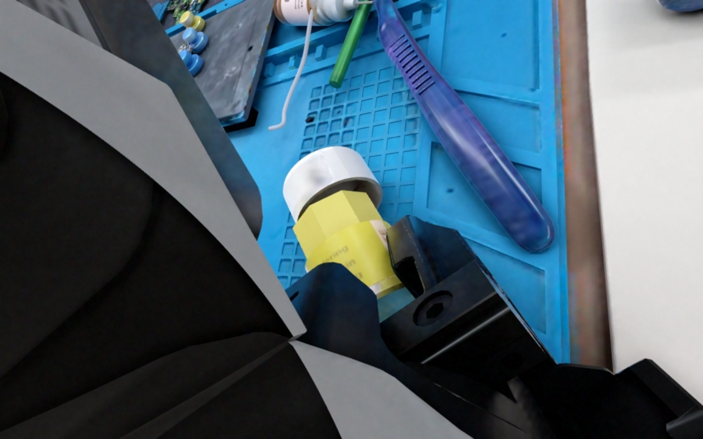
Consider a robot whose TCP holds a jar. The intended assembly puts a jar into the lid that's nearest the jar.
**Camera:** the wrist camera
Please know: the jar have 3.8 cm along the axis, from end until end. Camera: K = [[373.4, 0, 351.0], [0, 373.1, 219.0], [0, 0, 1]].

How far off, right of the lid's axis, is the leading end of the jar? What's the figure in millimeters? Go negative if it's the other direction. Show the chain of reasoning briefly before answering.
Leading end at [332, 217], lid at [341, 211]
Gap along the axis ≈ 2.8 mm
Pushed straight in, it lands at [329, 212]
Its miss has a component of 11.0 px left
Scale that way ≈ 2.72 px/mm
Offset = 11.0 / 2.72 = 4.0 mm
Final answer: -4.0
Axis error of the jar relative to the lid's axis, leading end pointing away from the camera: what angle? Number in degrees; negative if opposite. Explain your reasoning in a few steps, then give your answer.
If it were straight, the jar would be seen about 56° from end-on
It's seen about 61° from end-on
Its tail end leans 61 - 56 = 5° away from the camera, so its leading end points toward the camera
Final answer: -5
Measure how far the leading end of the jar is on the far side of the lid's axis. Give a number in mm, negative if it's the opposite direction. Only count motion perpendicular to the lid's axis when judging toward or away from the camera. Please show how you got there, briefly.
Leading end at [332, 217], lid at [341, 211]
Gap along the axis ≈ 2.8 mm
Pushed straight in, it lands at [329, 212]
Its miss has a component of 4.5 px toward the camera
Scale that way ≈ 1.53 px/mm
Offset = 4.5 / 1.53 = 2.9 mm
Final answer: -2.9
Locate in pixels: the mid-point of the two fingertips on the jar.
[366, 264]
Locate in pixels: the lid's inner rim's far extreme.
[351, 230]
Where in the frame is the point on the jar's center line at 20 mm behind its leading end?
[356, 263]
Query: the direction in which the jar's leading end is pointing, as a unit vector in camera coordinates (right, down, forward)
[-0.44, -0.77, 0.46]
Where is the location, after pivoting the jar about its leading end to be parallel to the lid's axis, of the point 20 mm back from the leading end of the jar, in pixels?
[355, 262]
